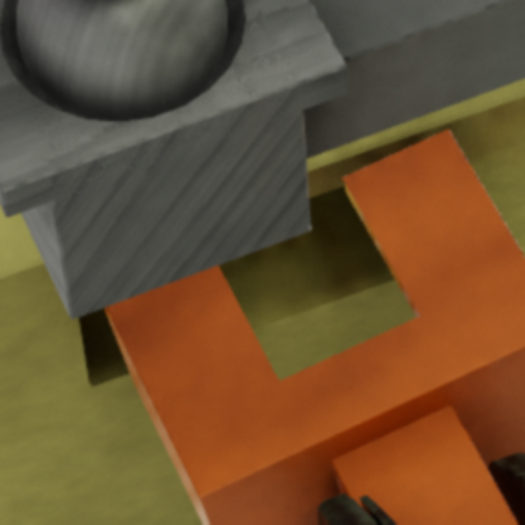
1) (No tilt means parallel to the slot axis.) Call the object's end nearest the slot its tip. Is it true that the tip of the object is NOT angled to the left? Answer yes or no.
no
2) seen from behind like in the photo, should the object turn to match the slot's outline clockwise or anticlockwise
clockwise
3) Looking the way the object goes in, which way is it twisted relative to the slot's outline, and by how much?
Counterclockwise, 7°
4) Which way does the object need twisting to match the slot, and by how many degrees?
Clockwise, 7°
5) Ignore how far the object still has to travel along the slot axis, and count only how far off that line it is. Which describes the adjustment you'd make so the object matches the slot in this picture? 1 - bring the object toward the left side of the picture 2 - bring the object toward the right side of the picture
1
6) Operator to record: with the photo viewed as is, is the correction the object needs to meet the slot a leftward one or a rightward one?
Leftward
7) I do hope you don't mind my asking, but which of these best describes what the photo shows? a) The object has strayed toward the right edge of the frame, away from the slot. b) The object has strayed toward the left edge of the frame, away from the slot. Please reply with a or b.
a
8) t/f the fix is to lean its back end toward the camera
false
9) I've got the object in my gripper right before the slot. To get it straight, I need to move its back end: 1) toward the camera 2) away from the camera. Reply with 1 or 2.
2
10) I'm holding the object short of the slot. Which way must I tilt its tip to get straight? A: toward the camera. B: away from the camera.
A
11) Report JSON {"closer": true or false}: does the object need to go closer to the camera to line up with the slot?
{"closer": false}
